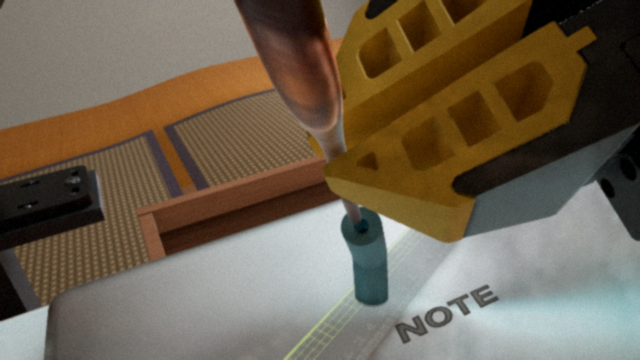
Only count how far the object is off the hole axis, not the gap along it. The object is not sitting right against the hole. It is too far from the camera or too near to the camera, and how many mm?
Too far from the camera, by 2.7 mm.
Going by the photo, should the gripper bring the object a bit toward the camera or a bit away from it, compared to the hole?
A bit toward the camera, 2.7 mm.
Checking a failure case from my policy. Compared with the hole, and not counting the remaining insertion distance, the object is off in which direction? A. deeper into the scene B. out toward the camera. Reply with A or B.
A
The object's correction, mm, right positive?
1.3 mm
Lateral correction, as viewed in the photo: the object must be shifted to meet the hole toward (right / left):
Right
